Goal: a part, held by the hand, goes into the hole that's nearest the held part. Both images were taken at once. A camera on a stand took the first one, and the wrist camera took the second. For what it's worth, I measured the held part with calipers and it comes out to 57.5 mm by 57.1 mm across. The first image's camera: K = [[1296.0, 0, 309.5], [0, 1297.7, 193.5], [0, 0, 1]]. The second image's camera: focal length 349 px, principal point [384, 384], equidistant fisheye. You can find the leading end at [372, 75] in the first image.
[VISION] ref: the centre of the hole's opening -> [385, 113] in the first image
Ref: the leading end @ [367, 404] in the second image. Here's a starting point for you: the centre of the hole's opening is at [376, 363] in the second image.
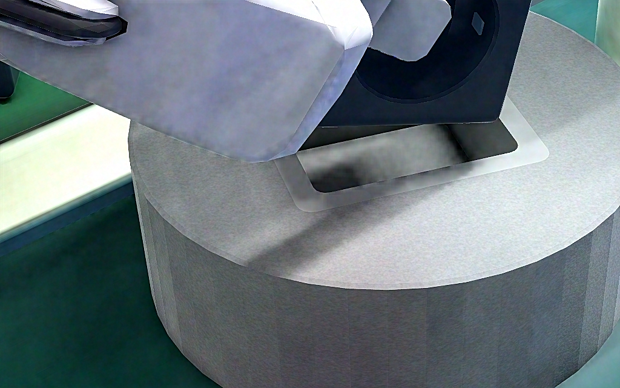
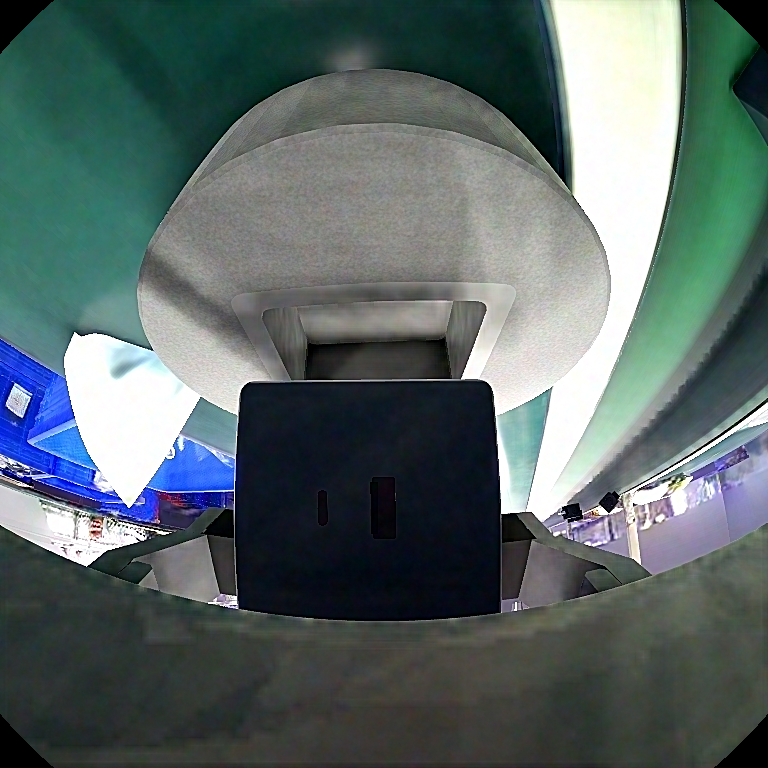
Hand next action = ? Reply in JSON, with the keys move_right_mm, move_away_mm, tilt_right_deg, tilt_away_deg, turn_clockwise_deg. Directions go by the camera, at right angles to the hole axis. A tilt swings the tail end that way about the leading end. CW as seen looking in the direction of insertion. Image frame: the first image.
{"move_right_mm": 3.4, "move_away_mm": 4.1, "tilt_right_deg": -11, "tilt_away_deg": -2, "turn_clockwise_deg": -2}
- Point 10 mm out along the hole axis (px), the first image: [384, 85]
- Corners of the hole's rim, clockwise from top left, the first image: [259, 81], [444, 43], [522, 149], [315, 195]
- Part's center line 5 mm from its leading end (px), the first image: [375, 60]
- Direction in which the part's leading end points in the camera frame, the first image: [-0.14, 0.80, 0.58]
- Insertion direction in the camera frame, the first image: [0.05, 0.79, 0.62]
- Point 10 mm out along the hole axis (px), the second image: [377, 391]
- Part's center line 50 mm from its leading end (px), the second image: [369, 578]
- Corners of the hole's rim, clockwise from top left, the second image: [257, 308], [490, 300], [452, 400], [304, 405]
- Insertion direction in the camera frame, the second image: [-0.04, -0.89, 0.46]
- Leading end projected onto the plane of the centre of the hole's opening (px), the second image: [366, 356]
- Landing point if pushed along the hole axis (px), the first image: [373, 122]
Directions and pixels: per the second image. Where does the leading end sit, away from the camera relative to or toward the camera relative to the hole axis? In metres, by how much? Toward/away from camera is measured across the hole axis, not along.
Toward, 0.0044 m
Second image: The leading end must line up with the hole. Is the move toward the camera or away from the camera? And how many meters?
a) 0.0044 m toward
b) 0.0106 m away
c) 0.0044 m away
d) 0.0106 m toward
c
